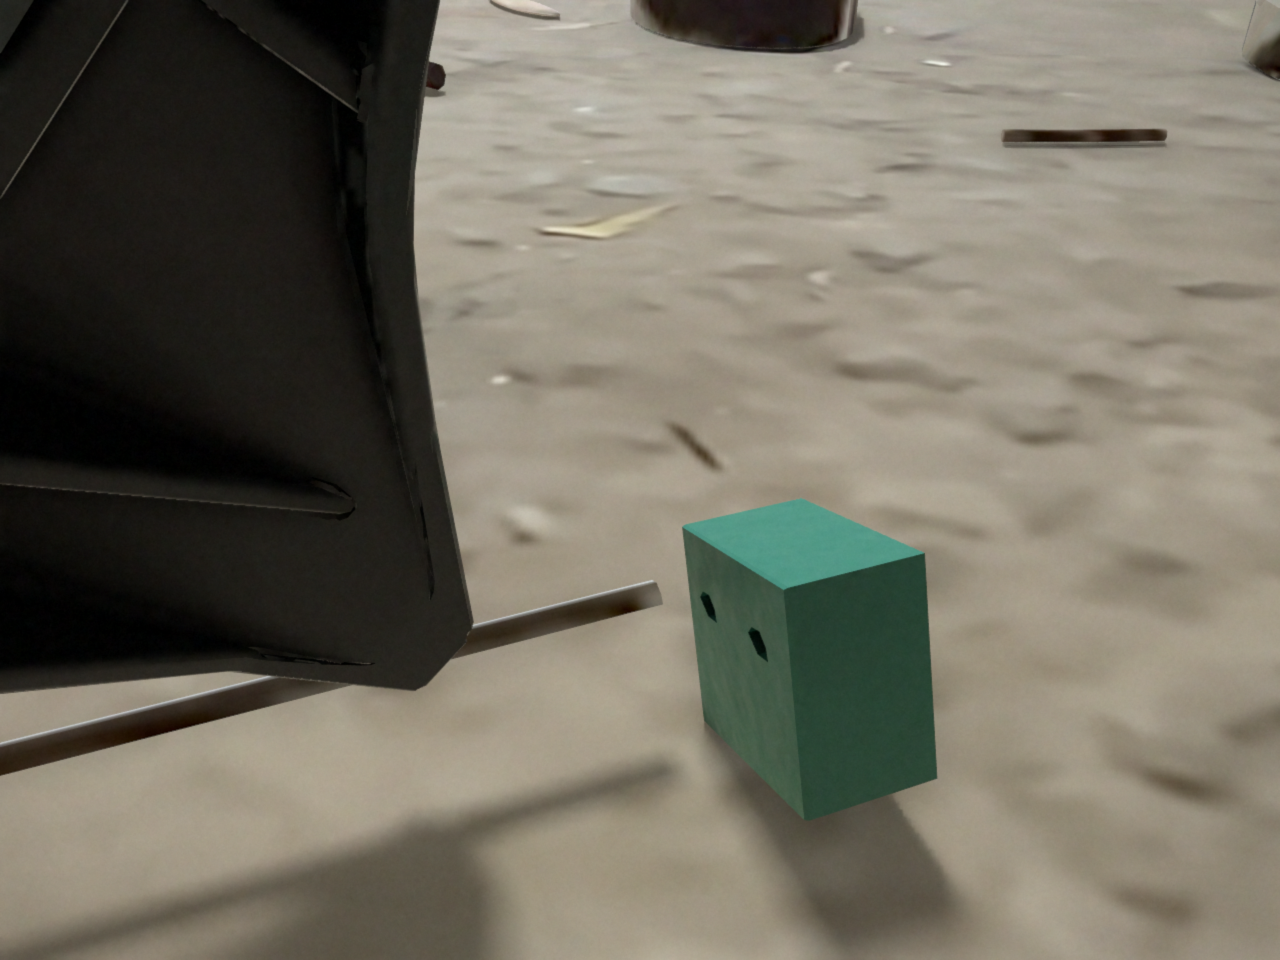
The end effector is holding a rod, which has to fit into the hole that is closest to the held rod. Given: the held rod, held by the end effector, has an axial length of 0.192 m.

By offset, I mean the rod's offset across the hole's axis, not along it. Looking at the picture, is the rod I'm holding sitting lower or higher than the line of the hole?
higher
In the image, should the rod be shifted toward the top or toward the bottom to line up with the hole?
Toward the bottom
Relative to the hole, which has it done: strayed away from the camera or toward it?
away
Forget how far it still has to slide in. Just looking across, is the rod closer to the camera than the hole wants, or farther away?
farther away
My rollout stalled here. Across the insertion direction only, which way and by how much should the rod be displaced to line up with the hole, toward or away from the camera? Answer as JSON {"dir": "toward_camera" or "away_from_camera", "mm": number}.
{"dir": "toward_camera", "mm": 3.7}
